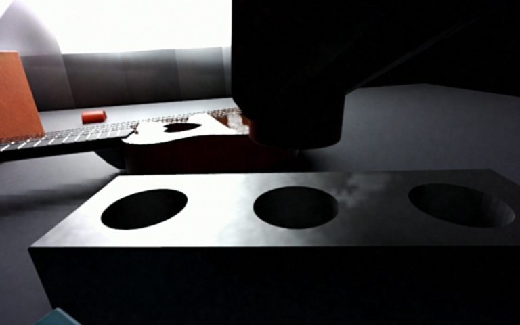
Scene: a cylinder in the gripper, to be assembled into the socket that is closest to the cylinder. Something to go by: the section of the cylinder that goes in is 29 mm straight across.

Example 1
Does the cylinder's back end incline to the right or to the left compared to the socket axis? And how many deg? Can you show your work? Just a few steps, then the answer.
Leading end at (294, 138)
10 mm back along its center line: (295, 106)
If it were straight, that would be at (294, 106)
The difference has a component of 1.5 px to the right
At about 3.27 px/mm, that's 1.5 / 3.27 = 0.5 mm
Its back end leans asin(0.5 / 10) = 3° that way, so its leading end points to the left
So: right, 3°
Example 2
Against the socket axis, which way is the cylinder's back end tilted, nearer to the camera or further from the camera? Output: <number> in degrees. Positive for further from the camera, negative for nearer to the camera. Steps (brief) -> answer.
If it were straight, the cylinder would be seen about 73° from end-on
It's seen about 76° from end-on
Its back end leans 76 - 73 = 3° further from the camera, so its leading end points nearer to the camera
So: 3
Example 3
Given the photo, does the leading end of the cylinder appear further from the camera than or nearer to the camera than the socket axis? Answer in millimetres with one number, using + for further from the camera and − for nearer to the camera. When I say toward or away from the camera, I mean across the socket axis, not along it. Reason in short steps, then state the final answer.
Leading end at (294, 138), socket at (295, 204)
Gap along the axis ≈ 23.9 mm
Pushed straight in, it lands at (294, 203)
Its miss has a component of 0.9 px further from the camera
Scale that way ≈ 1.43 px/mm
Offset = 0.9 / 1.43 = 0.6 mm
So: 0.6
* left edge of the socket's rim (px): (253, 204)
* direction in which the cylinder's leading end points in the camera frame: [0.00, 0.95, 0.33]
